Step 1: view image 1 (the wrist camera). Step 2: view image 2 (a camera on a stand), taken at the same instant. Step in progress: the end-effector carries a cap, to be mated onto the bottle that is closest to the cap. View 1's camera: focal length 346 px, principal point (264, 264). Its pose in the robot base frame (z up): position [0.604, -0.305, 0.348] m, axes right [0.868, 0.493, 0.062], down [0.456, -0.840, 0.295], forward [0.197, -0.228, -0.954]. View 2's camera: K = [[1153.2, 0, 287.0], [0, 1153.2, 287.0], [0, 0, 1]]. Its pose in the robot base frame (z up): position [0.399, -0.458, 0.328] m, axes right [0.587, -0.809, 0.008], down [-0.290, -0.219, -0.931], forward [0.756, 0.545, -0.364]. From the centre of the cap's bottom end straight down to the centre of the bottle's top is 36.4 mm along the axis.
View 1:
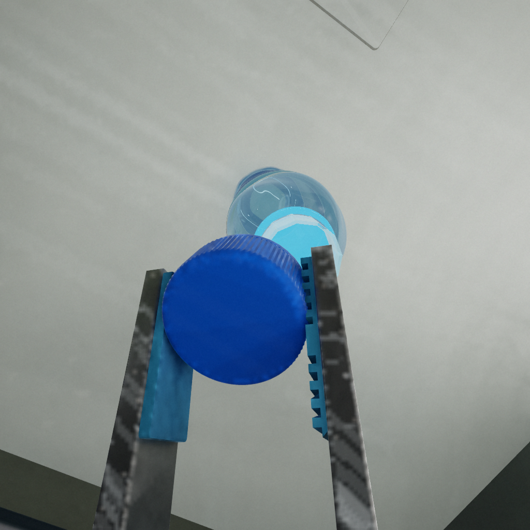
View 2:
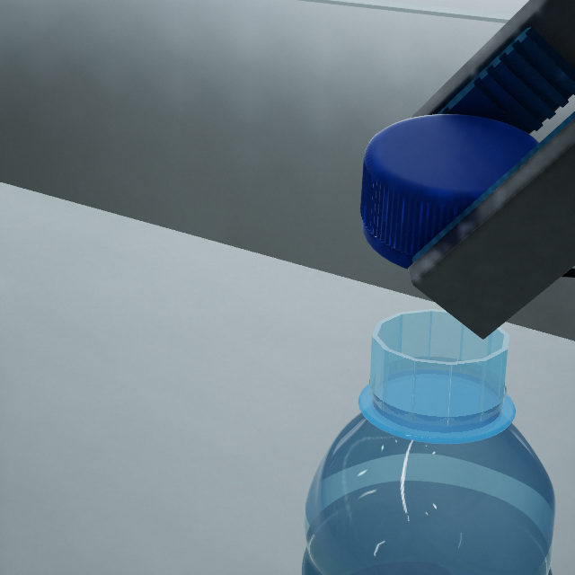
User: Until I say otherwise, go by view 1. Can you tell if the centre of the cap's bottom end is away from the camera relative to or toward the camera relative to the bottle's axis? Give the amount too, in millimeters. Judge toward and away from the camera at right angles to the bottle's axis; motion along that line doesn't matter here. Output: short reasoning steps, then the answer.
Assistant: View 1: leading end at (246, 294), bottle at (301, 261)
View 2: leading end at (450, 231), bottle at (440, 335)
Let g be the gap along the axis, d the offset away from view 1's camera, and s the offset to the right in view 1
s ≈ -22.7 mm
In view 1 it looks 0.7 mm out along the axis: 0.33 g + 0.92 d + 0.22 s = 0.7
In view 2 it looks 24.0 mm out along the axis: 0.92 g + 0.13 d + 0.38 s = 24.0
Solving: g = 36.4 mm, d = -6.9 mm
Answer: toward, 6.9 mm
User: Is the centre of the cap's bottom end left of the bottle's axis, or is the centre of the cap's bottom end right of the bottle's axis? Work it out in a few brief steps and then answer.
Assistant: Leading end at (246, 294), bottle at (301, 261)
Gap along the axis ≈ 36.4 mm
Pushed straight on, it lands at (245, 262)
Its miss has a component of 53.2 px left
Scale that way ≈ 2.34 px/mm
Offset = 53.2 / 2.34 = 22.7 mm
Answer: left
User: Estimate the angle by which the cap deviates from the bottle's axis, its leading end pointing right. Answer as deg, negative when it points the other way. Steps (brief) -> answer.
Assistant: Leading end at (246, 294)
20 mm back along its center line: (231, 323)
If it were straight, that would be at (247, 322)
The difference has a component of 15.8 px left
At about 3.7 px/mm, that's 15.8 / 3.7 = 4.3 mm
Its rear end leans asin(4.3 / 20) = 12° that way, so its leading end points right
Answer: 12
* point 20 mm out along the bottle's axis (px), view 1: (309, 276)
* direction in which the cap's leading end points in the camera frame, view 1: [0.16, -0.31, 0.94]
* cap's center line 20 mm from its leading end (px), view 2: (457, 153)
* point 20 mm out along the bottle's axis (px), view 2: (445, 263)
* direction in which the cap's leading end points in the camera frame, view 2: [0.00, 0.83, 0.56]
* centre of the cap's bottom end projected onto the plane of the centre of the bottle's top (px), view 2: (441, 374)
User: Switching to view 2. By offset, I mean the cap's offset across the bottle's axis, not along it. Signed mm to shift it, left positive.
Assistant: 0.8 mm
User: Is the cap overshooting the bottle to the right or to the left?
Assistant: right
